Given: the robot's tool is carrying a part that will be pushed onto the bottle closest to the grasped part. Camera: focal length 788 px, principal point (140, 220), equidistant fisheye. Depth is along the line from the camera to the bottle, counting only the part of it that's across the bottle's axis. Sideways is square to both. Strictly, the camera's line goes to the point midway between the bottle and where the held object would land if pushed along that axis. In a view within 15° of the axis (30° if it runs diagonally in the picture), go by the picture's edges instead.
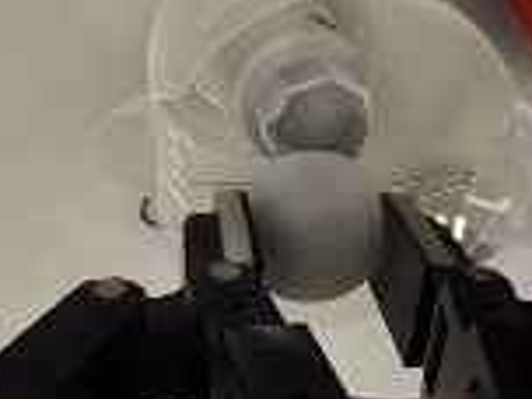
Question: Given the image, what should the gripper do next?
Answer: Tilt the part's rear end 10.8° right and 4.3° to the near side, pivoting on its leading end. Move the part 12.2 mm right and 7.4 mm to the near side. Then guide it straight on.
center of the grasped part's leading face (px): (307, 211)
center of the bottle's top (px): (322, 128)
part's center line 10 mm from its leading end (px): (313, 242)
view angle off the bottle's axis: 30.4°
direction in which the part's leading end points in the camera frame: [0.03, -0.65, 0.76]
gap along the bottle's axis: 14.3 mm
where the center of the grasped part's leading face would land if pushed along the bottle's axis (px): (291, 179)
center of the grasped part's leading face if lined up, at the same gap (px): (341, 156)
